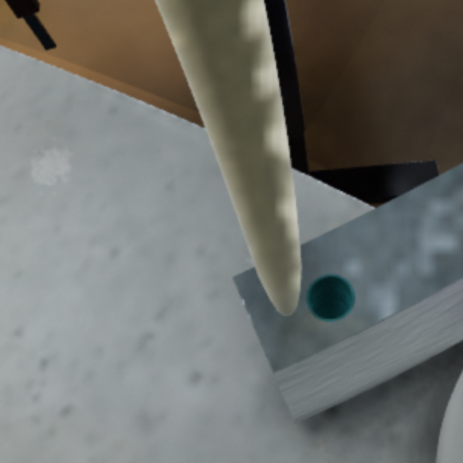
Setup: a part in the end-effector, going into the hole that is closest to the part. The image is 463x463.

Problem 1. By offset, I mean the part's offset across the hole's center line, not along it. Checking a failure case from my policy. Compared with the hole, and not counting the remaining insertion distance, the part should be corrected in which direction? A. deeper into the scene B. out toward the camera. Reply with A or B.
A
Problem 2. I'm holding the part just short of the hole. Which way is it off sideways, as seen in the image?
Left.
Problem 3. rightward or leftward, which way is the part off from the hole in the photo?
leftward
